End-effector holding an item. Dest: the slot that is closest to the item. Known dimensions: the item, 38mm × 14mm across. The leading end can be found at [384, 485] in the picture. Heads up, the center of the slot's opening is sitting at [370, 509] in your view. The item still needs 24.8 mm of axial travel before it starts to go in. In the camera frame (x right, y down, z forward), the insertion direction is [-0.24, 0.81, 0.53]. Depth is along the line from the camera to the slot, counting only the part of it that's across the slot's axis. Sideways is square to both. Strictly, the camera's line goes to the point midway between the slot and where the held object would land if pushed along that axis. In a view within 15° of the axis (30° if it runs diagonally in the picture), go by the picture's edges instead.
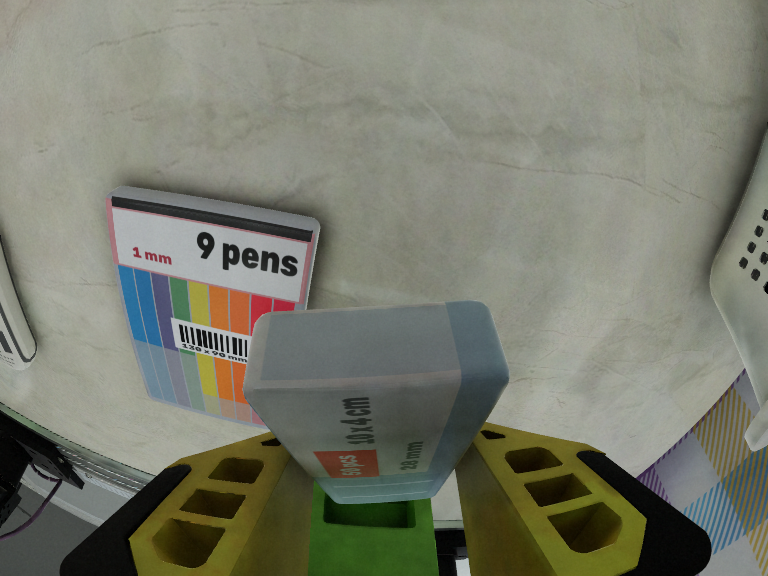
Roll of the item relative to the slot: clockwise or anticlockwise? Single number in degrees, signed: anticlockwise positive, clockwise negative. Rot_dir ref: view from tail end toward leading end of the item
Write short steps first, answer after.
Across its leading end, its midline runs from [337, 487] to [430, 481]
Matched to the slot, that would run from [337, 484] to [431, 484]
So it's rolled about 4° anticlockwise
=> 4
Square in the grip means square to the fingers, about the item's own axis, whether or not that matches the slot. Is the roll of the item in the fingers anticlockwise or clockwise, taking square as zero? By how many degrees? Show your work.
Across its leading end, its midline runs from [337, 487] to [430, 481]
Square in the fingers, that would run from [337, 486] to [431, 482]
So it's rolled about 2° anticlockwise
=> anticlockwise, 2°
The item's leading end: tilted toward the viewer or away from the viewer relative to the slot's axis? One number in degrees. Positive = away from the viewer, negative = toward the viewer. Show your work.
Leading end at [384, 485]
50 mm back along its center line: [381, 449]
If it were straight, that would be at [427, 413]
The difference has a component of 46.9 px toward the viewer
At about 2.92 px/mm, that's 46.9 / 2.92 = 16.1 mm
Its tail end leans asin(16.1 / 50) = 19° that way, so its leading end points away from the viewer
=> 19
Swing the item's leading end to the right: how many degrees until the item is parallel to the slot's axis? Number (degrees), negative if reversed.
-6
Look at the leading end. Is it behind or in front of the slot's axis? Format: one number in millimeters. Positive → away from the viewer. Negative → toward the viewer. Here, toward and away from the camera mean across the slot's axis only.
1.2
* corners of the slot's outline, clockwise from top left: [325, 488], [413, 495], [416, 528], [322, 522]
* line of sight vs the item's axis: 11°
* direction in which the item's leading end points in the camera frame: [0.02, 0.69, 0.73]
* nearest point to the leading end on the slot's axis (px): [384, 488]
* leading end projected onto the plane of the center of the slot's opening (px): [370, 507]
